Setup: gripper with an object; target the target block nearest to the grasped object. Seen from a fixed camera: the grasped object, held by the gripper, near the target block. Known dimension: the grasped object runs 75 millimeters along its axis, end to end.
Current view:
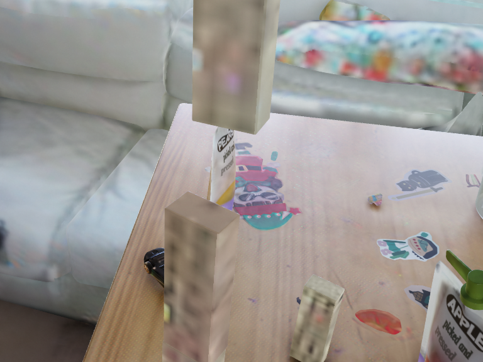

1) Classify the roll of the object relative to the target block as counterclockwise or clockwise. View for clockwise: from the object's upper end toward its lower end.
counterclockwise
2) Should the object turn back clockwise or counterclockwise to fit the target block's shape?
clockwise
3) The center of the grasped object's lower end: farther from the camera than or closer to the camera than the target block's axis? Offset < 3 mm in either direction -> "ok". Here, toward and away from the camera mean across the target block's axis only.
farther
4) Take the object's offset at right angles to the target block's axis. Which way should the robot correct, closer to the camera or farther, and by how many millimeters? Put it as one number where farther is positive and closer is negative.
-12.7 mm
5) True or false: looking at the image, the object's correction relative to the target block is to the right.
False
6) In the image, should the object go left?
Yes
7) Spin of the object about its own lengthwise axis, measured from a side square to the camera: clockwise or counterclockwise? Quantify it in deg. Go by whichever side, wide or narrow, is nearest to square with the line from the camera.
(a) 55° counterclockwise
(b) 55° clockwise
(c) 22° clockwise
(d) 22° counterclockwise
c
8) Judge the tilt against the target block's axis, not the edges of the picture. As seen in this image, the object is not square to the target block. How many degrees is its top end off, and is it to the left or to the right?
2 degrees, to the left
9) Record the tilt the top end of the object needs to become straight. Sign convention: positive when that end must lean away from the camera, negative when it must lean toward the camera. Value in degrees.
-2°
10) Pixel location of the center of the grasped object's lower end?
(231, 120)
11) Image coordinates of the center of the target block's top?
(202, 211)
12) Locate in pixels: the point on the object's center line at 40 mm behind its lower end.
(235, 9)
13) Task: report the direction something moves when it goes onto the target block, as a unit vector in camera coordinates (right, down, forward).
[-0.08, 0.82, 0.56]
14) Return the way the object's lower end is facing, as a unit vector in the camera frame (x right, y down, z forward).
[-0.05, 0.85, 0.53]
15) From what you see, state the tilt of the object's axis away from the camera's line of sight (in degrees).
64°
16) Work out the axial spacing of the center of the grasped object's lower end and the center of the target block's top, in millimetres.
32.6 mm
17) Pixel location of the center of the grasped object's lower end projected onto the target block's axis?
(206, 135)
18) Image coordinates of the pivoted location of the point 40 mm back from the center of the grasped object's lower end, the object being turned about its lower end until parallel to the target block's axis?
(240, 11)
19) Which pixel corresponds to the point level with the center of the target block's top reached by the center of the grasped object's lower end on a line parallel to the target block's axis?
(225, 192)
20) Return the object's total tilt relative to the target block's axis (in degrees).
3°
